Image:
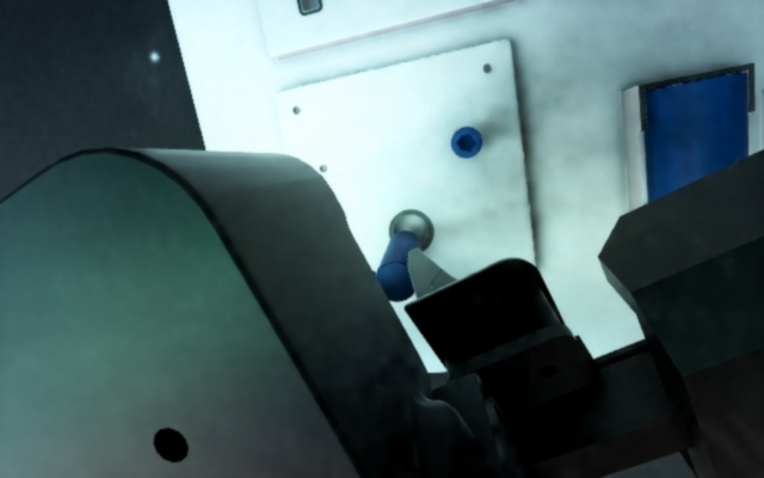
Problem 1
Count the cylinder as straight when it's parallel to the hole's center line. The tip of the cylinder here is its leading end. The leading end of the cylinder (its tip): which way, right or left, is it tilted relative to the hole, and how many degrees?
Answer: Left, 3.7°

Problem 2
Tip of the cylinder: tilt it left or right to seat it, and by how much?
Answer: Right by 3.7°

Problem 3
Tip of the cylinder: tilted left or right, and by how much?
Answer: Left by 3.7°

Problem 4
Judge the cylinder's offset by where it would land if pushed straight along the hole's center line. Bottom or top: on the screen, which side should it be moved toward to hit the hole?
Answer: top

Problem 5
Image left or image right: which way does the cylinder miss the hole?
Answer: Image left

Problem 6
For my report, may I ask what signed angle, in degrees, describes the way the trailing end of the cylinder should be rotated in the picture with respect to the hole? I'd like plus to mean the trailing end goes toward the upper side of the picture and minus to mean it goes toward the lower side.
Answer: +1.6°
